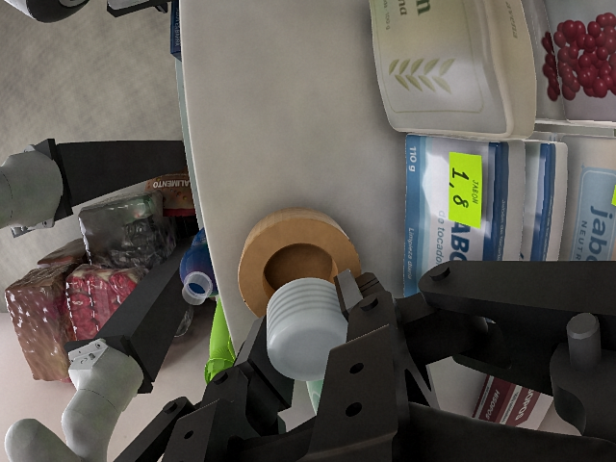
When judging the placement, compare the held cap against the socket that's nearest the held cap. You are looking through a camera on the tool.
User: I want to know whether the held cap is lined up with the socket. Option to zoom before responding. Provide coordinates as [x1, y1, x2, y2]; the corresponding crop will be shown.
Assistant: [240, 190, 410, 360]
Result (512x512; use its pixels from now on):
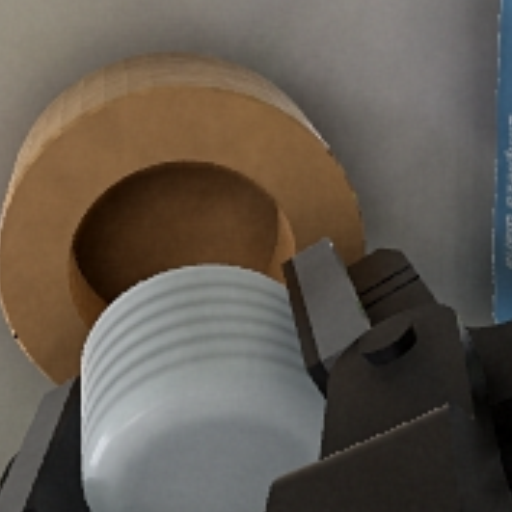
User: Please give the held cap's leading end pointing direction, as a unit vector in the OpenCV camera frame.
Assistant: [-0.10, -0.36, 0.93]
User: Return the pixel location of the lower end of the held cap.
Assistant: x=203, y=369
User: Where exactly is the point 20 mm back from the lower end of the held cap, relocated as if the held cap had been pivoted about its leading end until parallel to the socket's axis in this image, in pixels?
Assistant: x=222, y=466
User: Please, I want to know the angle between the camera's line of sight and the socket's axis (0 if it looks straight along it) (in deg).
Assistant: 25°
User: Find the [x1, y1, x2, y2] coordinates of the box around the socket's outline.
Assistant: [67, 160, 296, 369]
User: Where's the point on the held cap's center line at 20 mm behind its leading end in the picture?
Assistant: x=222, y=478
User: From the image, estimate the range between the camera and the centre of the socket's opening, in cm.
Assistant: 12.6 cm
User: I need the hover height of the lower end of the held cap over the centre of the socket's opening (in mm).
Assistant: 15 mm
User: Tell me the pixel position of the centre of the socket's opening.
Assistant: x=183, y=270
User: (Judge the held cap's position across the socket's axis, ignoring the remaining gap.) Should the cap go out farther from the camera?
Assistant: No
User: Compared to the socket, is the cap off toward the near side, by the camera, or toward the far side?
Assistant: Toward the far side, 7 mm.
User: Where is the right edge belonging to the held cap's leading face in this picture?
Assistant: x=323, y=346
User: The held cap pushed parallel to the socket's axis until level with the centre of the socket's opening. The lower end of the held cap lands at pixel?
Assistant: x=192, y=315
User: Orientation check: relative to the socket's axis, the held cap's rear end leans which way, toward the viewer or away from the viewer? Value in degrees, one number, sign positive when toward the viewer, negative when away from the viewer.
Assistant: -5
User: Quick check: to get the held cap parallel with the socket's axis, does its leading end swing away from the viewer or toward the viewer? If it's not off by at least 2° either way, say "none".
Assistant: away
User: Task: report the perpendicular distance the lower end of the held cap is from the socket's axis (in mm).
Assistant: 7 mm
